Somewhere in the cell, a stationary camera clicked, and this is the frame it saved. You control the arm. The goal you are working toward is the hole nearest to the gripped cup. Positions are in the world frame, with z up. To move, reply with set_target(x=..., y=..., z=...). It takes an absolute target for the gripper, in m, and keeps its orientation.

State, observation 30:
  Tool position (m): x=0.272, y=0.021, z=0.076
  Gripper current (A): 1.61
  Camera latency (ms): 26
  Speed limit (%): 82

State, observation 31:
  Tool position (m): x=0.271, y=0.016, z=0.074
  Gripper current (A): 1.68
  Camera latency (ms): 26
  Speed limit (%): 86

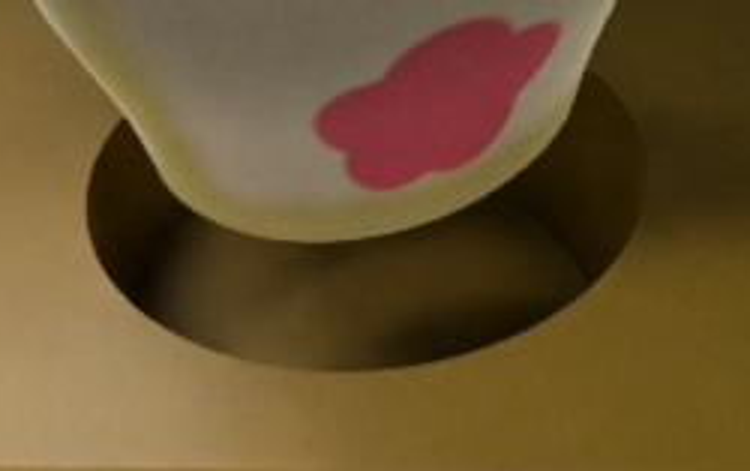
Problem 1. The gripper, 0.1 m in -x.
set_target(x=0.171, y=0.016, z=0.074)
